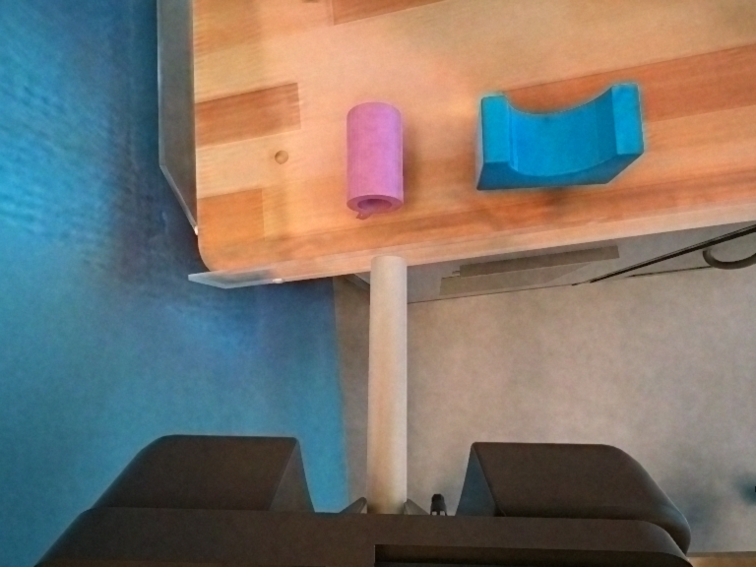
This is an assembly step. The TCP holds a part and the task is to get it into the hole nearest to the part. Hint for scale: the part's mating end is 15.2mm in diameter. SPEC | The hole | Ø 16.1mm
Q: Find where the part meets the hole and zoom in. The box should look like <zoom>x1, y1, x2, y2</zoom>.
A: <zoom>220, 70, 540, 390</zoom>
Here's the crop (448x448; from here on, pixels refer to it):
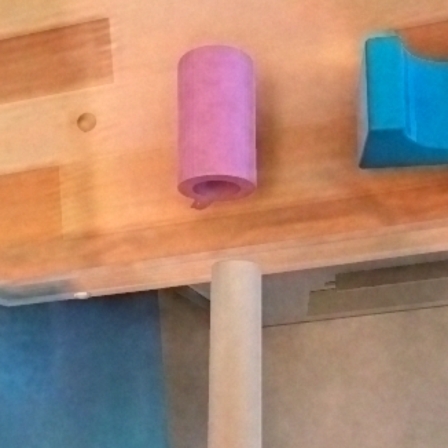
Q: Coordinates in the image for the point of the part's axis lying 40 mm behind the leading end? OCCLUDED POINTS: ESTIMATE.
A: (234, 402)
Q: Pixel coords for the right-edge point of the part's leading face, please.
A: (261, 266)
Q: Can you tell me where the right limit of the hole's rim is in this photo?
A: (241, 188)
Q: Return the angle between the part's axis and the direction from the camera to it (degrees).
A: 76°
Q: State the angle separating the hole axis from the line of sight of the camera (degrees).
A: 70°
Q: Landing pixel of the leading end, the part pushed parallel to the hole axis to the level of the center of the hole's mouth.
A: (235, 175)
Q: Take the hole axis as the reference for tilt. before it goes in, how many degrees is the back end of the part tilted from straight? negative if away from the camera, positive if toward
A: +3°
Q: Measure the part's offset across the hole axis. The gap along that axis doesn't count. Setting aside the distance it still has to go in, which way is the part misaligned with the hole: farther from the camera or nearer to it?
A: Nearer
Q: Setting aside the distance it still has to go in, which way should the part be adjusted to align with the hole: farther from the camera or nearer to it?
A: Farther
